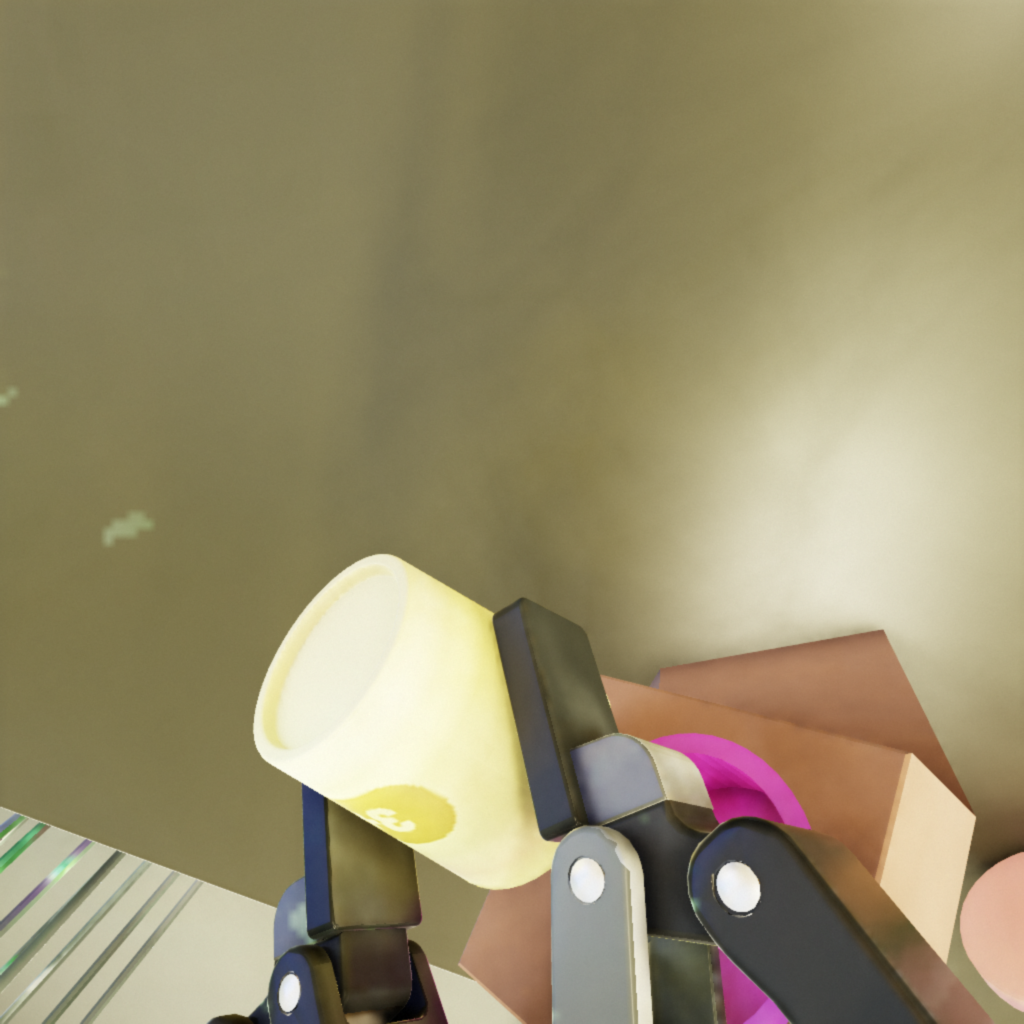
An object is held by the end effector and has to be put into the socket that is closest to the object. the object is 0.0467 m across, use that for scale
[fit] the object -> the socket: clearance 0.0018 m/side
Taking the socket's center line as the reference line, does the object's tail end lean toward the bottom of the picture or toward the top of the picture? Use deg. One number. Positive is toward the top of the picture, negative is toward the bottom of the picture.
1.4
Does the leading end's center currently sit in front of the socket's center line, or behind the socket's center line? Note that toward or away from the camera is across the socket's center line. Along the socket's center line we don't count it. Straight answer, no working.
behind
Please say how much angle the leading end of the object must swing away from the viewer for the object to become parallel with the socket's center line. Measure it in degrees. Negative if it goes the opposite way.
-0.1
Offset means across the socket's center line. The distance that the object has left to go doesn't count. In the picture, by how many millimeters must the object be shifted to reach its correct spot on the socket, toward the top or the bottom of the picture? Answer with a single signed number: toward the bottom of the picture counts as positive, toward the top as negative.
+6.6 mm
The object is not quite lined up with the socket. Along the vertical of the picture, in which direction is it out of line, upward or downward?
Upward
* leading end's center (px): (517, 761)
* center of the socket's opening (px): (671, 881)
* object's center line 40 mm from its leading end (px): (368, 673)
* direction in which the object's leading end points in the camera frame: [0.65, 0.56, 0.51]
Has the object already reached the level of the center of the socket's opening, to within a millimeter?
no
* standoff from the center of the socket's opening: 28.3 mm
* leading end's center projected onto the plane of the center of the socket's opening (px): (601, 807)
